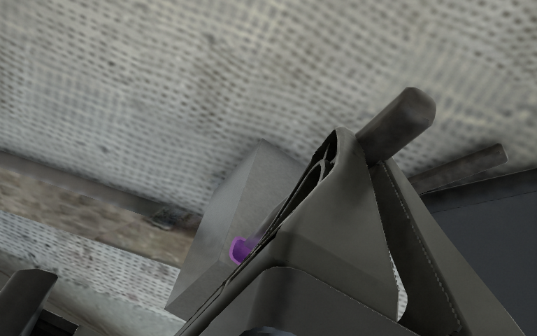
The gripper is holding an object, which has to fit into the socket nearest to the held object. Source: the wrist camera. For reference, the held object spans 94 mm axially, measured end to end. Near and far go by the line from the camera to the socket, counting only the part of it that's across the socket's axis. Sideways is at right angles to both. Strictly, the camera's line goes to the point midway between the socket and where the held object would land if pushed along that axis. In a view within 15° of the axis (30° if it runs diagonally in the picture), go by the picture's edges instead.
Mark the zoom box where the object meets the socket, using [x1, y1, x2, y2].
[210, 190, 310, 290]
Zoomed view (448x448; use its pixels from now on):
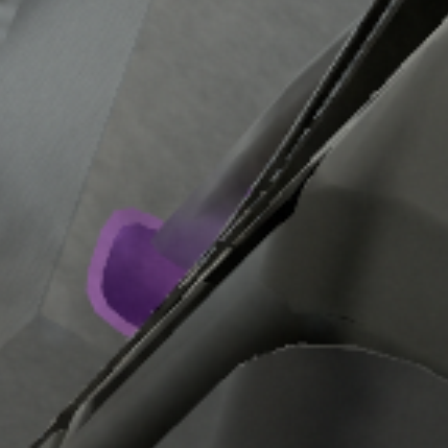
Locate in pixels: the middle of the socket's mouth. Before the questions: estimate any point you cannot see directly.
(158, 285)
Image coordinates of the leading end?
(188, 257)
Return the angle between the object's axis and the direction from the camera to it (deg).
31°
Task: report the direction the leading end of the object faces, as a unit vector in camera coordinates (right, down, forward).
[-0.43, 0.46, 0.78]
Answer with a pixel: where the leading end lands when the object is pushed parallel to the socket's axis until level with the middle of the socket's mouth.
(171, 272)
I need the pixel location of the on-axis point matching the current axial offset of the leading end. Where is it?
(175, 270)
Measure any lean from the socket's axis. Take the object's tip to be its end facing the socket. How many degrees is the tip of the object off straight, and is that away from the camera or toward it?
11°, away from the camera
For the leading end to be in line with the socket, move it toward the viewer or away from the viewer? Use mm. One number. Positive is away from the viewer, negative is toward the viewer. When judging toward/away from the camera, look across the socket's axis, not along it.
-2.0
